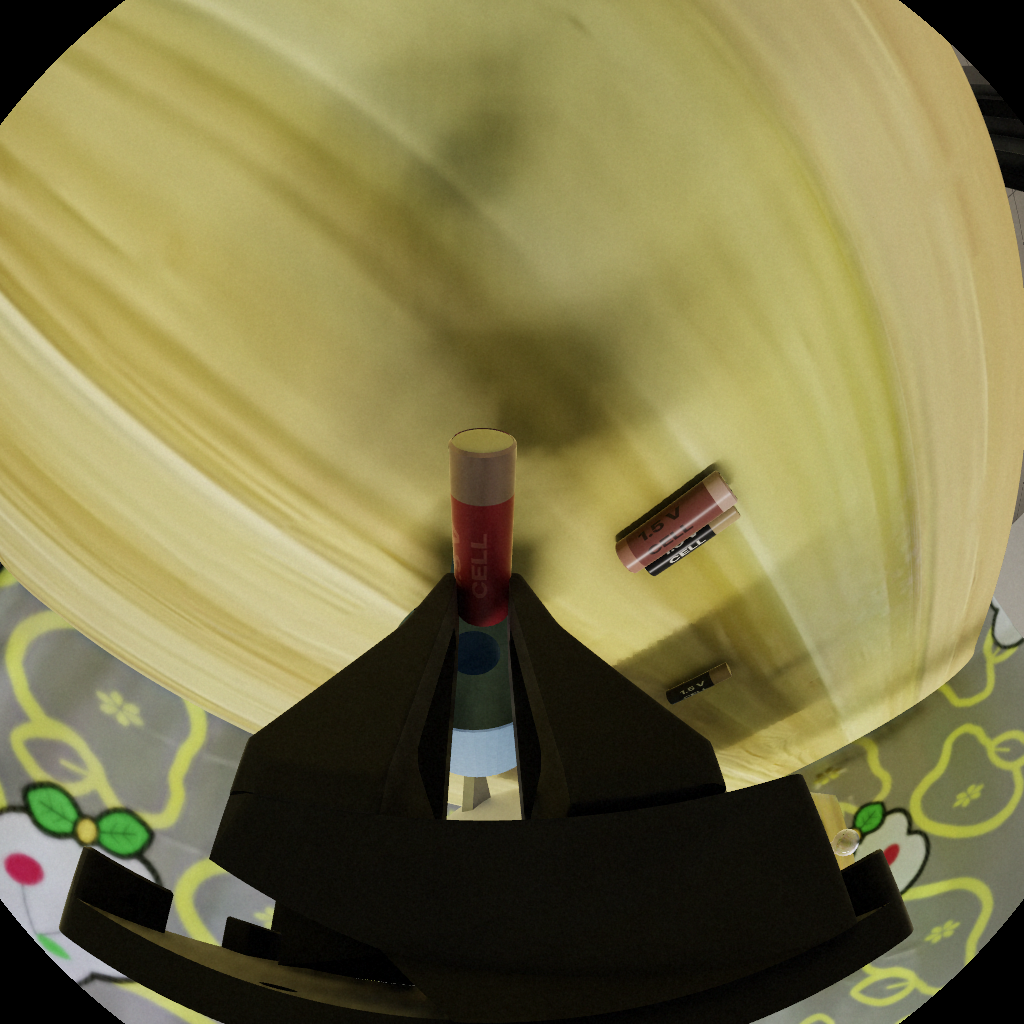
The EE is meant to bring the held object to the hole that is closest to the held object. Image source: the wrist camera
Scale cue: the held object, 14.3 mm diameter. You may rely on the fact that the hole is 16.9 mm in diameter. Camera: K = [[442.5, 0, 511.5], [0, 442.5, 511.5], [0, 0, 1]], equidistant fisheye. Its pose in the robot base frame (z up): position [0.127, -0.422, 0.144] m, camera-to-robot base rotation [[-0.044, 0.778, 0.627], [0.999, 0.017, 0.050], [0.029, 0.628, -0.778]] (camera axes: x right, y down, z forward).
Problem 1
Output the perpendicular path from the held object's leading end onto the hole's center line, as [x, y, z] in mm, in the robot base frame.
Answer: [0.0, -3.1, -1.9]
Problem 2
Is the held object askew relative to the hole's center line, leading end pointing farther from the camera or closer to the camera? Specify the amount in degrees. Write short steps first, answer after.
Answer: Leading end at (483, 611)
50 mm back along its center line: (482, 441)
If it were straight, that would be at (483, 453)
The difference has a component of 12.6 px farther from the camera
At about 2.49 px/mm, that's 12.6 / 2.49 = 5.1 mm
Its tail end leans asin(5.1 / 50) = 6° that way, so its leading end points closer to the camera
=> Closer, 6 deg
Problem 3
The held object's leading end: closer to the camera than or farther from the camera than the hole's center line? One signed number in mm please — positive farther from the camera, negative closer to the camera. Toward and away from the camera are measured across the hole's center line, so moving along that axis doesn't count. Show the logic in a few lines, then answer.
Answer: Leading end at (483, 611), hole at (473, 652)
Gap along the axis ≈ 23.8 mm
Pushed straight in, it lands at (483, 657)
Its miss has a component of 5.4 px closer to the camera
Scale that way ≈ 2.63 px/mm
Offset = 5.4 / 2.63 = 2.1 mm
=> -2.1
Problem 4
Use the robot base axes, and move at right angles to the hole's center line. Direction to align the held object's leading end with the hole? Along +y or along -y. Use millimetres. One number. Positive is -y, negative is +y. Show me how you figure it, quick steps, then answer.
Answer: Move right ≈ -3.0 mm, along [0.00, 1.00, -0.04]
Move farther from the camera ≈ 2.1 mm, along [0.00, -0.04, -1.00]
y: -3.0 × 1.0 + 2.1 × -0.04 = -3.1 mm
=> 3.1
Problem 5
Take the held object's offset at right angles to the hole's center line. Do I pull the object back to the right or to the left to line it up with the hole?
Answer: left
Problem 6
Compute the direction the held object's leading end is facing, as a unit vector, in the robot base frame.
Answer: [0.99, 0.01, 0.10]
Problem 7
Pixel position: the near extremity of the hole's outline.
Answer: (474, 675)
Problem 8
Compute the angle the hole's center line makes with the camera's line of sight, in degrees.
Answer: 33 deg
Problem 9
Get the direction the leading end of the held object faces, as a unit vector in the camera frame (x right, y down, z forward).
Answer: [-0.04, 0.84, 0.55]
